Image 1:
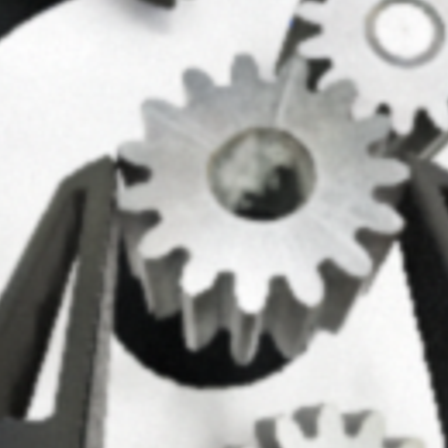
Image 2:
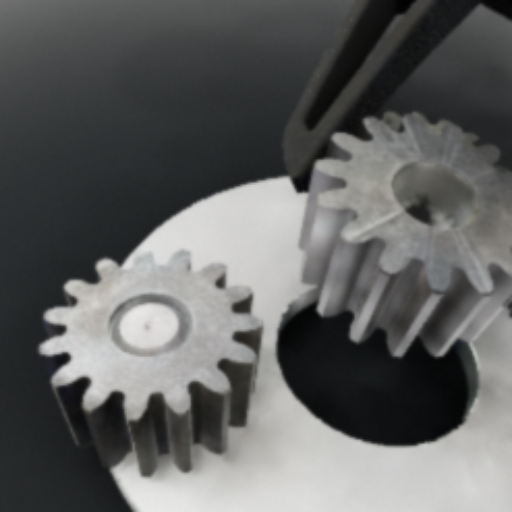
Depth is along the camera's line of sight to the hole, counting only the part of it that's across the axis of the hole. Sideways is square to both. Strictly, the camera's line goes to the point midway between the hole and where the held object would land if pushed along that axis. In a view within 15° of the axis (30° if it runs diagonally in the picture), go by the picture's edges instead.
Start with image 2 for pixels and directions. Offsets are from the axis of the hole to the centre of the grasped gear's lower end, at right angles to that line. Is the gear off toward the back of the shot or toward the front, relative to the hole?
Toward the back

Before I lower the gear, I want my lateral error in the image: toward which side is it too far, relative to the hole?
The left.

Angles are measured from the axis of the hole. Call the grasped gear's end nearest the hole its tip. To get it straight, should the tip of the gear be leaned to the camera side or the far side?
Lean it 10° to the camera side.
